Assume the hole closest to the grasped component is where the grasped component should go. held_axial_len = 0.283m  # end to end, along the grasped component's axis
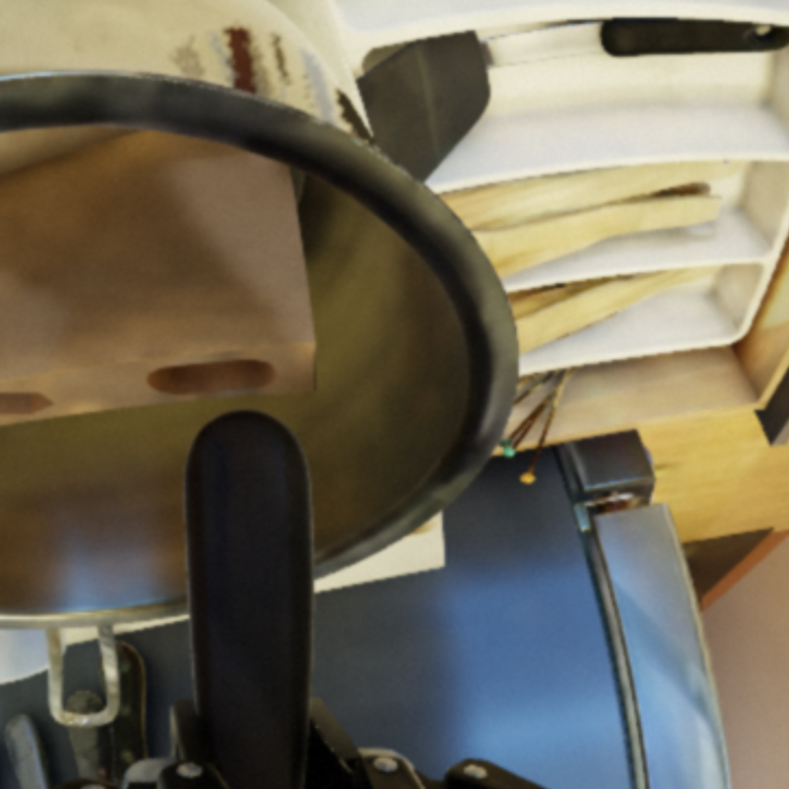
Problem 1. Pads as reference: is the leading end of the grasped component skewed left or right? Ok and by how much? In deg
Left, 1°

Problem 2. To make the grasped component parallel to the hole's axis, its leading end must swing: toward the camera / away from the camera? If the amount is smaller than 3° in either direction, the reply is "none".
Away

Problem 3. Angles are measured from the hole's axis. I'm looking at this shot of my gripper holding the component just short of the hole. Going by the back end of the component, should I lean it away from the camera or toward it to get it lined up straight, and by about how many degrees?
Toward the camera, 4°

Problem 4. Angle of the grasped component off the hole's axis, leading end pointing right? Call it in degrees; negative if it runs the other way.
0

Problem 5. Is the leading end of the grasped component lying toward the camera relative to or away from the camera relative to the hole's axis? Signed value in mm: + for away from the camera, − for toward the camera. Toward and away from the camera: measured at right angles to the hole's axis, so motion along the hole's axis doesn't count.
2.0
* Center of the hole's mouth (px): (212, 377)
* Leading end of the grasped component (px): (242, 410)
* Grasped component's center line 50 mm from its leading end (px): (252, 620)
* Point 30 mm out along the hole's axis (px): (219, 500)

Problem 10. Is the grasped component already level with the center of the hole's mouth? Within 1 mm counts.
No
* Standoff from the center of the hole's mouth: 8.1 mm
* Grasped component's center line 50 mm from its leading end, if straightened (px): (253, 621)
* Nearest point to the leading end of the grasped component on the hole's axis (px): (214, 409)
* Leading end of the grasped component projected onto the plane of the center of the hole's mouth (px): (240, 379)
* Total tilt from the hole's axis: 4°
